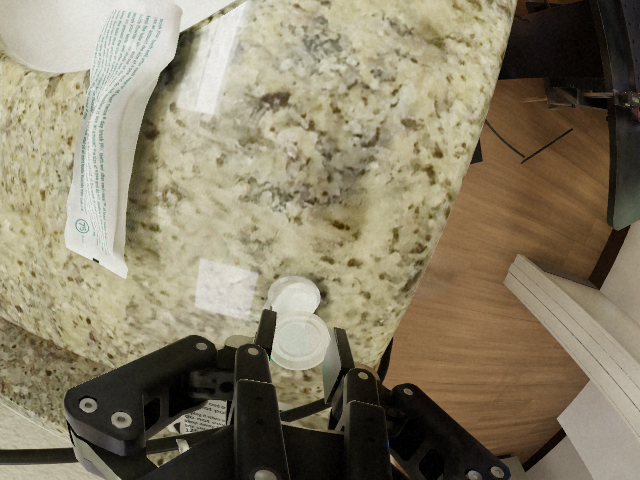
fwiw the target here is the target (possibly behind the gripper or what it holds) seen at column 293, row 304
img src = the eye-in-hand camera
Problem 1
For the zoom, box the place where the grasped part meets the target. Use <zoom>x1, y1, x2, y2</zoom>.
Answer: <zoom>240, 240, 350, 350</zoom>
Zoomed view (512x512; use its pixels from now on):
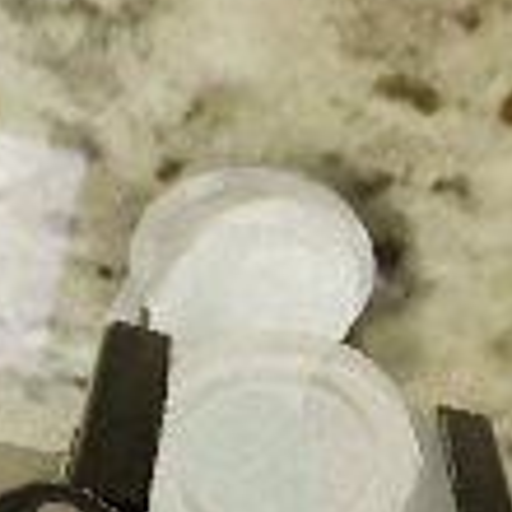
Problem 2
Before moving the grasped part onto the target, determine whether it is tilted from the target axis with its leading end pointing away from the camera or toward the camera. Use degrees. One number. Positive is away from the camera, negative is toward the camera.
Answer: +10
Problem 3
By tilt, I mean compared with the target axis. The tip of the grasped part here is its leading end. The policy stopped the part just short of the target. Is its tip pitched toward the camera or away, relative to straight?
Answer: Its tip is pitched away from the camera.
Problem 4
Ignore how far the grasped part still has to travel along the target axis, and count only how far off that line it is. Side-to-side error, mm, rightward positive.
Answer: 2.8 mm
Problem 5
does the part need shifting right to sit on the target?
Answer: no
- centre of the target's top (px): x=251, y=300
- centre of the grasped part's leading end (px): x=272, y=453
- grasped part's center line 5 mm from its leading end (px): x=273, y=476
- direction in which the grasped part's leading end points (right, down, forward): [-0.07, -0.23, 0.97]
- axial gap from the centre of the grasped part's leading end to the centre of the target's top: 0.0312 m
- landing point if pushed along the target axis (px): x=273, y=294
